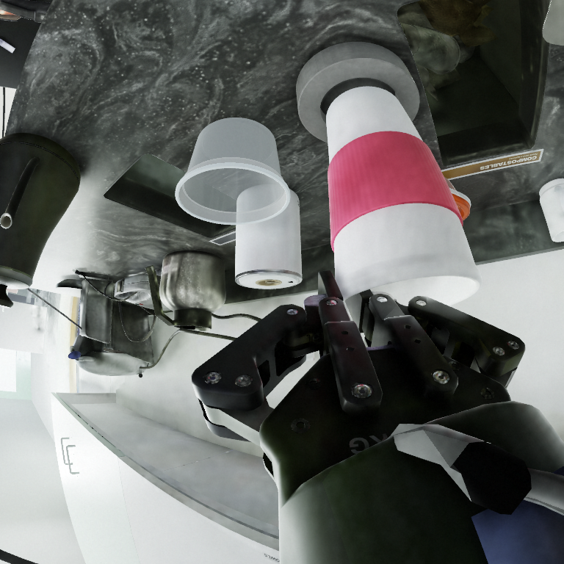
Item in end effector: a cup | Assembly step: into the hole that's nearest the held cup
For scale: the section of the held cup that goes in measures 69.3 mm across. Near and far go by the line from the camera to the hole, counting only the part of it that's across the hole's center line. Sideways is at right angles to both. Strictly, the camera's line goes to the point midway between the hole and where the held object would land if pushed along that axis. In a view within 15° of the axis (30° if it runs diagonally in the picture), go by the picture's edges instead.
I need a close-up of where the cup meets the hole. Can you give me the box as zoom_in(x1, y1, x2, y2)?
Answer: zoom_in(220, 20, 560, 360)
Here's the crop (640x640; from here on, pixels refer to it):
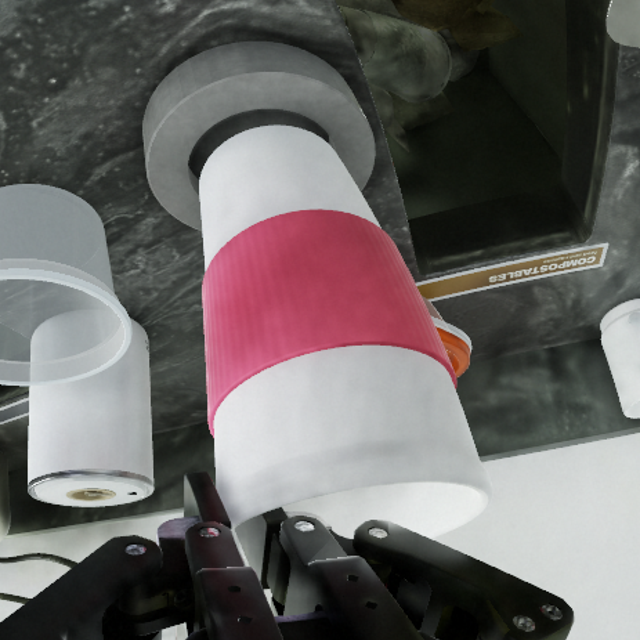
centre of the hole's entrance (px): [263, 167]
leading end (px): [272, 184]
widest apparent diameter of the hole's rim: 149 px
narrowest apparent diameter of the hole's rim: 107 px
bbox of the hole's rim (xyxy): [187, 108, 336, 216]
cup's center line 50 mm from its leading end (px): [296, 259]
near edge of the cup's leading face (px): [255, 126]
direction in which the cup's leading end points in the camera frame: [-0.02, -0.94, 0.33]
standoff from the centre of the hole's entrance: 13 mm
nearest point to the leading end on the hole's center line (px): [268, 185]
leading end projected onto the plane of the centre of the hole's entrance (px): [267, 166]
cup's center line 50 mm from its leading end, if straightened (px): [293, 267]
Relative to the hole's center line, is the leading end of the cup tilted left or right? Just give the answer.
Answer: left
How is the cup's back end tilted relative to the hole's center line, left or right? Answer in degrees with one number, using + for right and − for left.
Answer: 2
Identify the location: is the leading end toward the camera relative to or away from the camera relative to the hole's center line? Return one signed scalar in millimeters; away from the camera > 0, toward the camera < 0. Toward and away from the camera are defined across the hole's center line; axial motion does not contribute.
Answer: 0
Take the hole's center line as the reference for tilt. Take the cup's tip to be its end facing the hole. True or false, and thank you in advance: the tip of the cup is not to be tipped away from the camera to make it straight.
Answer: True
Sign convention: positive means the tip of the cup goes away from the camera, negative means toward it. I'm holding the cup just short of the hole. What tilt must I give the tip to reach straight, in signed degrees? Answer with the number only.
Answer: -5
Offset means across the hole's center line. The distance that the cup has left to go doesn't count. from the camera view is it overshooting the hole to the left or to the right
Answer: to the right
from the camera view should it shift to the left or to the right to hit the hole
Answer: to the left
